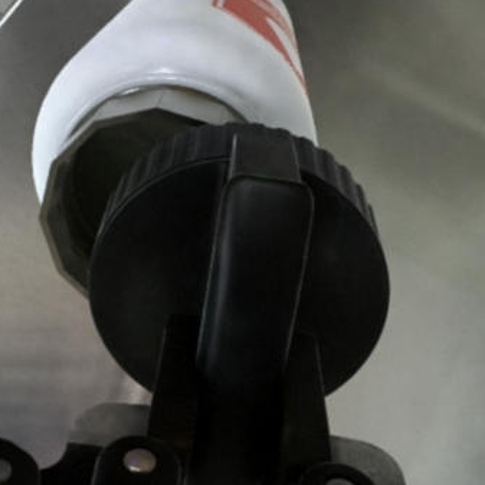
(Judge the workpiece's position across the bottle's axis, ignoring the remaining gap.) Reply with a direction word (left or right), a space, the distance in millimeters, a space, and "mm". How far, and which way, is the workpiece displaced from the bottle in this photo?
right 21.9 mm
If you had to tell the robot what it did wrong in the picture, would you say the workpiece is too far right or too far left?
I'd say it's too far right.
